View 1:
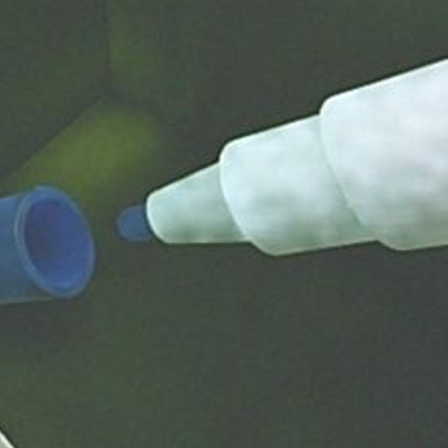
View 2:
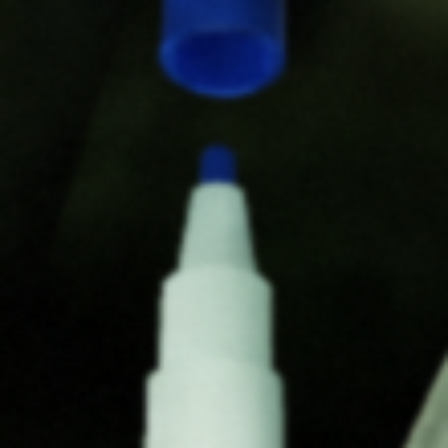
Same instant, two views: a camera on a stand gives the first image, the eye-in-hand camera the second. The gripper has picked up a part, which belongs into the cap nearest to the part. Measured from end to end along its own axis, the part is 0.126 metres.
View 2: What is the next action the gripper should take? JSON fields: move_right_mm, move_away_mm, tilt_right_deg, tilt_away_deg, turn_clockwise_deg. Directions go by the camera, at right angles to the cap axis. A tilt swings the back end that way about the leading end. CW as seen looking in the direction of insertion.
{"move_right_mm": 0.3, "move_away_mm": 0.3, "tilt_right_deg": 0, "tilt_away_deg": 1, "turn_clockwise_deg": 0}
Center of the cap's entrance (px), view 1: (56, 240)
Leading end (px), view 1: (125, 226)
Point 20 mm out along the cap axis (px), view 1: (177, 216)
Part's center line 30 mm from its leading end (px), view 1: (378, 168)
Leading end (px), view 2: (218, 151)
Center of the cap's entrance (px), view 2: (222, 62)
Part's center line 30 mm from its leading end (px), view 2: (214, 390)
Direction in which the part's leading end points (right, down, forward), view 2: [0.00, -0.91, 0.40]
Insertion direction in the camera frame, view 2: [0.01, -0.92, 0.38]
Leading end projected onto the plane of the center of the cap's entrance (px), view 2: (220, 61)
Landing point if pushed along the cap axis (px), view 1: (54, 240)
